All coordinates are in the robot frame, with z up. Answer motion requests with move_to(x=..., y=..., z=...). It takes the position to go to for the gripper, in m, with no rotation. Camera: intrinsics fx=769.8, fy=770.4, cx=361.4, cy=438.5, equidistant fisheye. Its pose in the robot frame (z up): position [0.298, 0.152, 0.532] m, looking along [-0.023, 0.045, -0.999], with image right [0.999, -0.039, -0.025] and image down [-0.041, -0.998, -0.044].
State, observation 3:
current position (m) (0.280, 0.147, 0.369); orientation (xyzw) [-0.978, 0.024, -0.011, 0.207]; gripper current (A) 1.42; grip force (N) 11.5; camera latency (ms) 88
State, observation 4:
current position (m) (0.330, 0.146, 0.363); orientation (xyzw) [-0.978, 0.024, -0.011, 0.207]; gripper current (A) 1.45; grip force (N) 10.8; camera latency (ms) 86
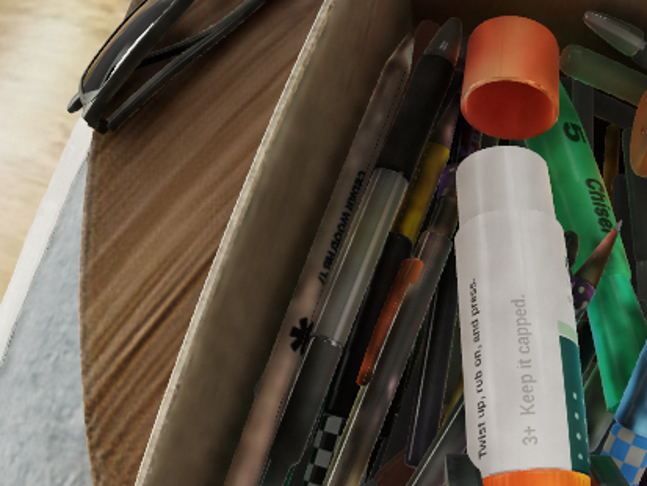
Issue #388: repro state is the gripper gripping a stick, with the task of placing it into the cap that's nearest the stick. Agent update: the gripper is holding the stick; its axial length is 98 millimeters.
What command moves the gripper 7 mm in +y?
move_to(x=0.330, y=0.153, z=0.363)
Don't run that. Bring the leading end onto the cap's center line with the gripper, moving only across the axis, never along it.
move_to(x=0.331, y=0.146, z=0.363)
